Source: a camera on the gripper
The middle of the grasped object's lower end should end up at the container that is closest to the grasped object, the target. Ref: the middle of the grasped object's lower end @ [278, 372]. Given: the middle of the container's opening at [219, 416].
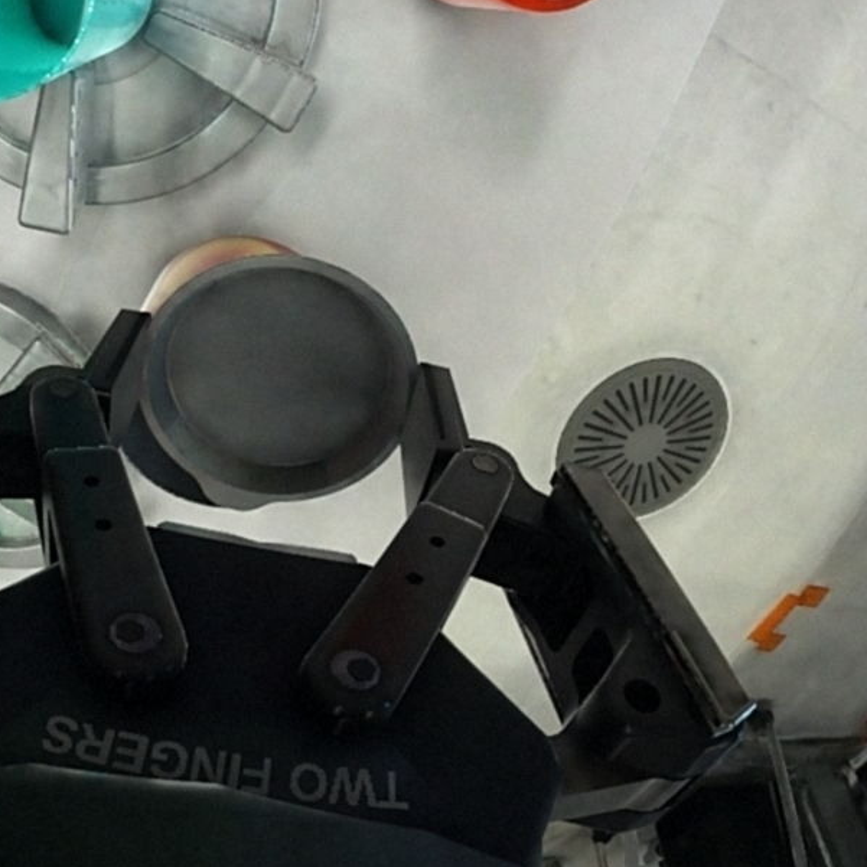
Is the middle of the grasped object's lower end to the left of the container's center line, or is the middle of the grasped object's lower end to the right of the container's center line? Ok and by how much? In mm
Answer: right, 12.3 mm
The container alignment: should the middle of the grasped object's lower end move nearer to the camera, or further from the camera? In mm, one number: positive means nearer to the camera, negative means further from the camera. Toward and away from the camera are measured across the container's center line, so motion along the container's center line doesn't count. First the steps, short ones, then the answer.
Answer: Leading end at [278, 372], container at [219, 416]
Gap along the axis ≈ 5.7 mm
Pushed straight in, it lands at [279, 361]
Its miss has a component of 65.8 px nearer to the camera
Scale that way ≈ 3.37 px/mm
Offset = 65.8 / 3.37 = 19.5 mm
Answer: -19.5
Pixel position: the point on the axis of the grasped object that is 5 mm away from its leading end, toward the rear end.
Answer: [277, 382]
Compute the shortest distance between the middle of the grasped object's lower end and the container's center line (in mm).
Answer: 23.0 mm
